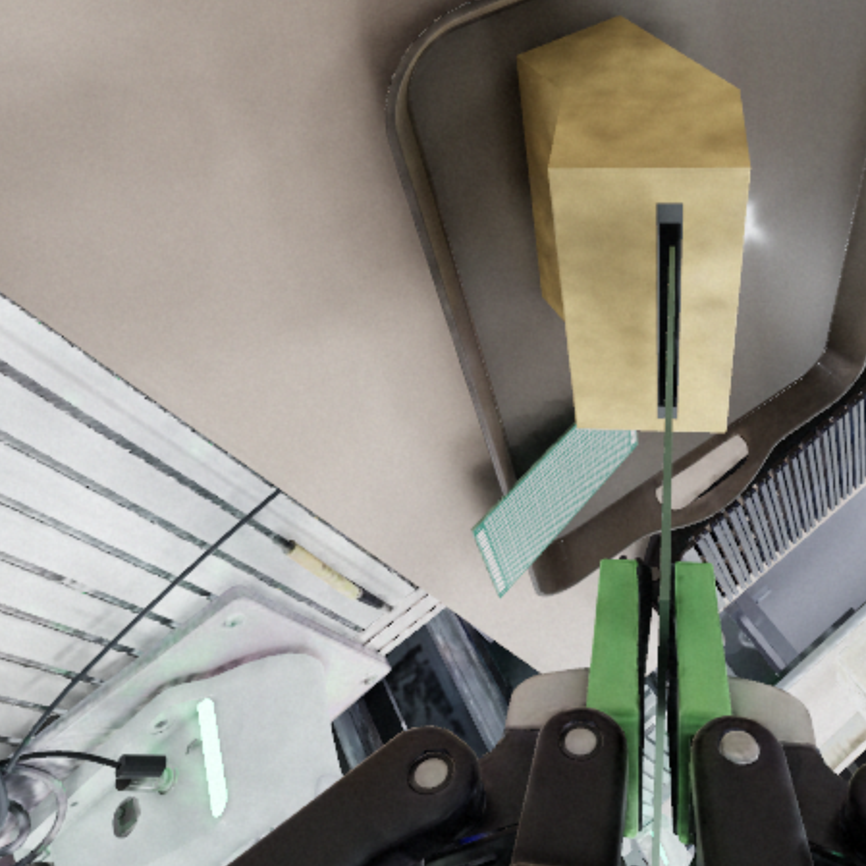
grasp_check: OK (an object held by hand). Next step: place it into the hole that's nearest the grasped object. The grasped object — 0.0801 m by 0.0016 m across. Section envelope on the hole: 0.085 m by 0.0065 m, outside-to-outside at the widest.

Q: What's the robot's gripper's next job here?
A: Swing the object's rear end 13.4° away from the camera, pivoting on its leading end. Then slide it straight in.

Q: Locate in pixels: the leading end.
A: (668, 360)

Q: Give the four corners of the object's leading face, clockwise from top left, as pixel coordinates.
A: (669, 246), (675, 246), (668, 457), (663, 457)

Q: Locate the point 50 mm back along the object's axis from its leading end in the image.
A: (666, 473)

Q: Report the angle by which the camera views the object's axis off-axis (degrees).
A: 35.3°

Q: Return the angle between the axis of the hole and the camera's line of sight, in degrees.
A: 46.1°

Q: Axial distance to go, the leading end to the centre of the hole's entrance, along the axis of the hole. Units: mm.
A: 14 mm

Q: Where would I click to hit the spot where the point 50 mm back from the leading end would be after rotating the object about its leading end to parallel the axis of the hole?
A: (669, 502)

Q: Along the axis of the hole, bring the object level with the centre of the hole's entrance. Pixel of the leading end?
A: (668, 326)

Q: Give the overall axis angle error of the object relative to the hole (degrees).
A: 13.4°
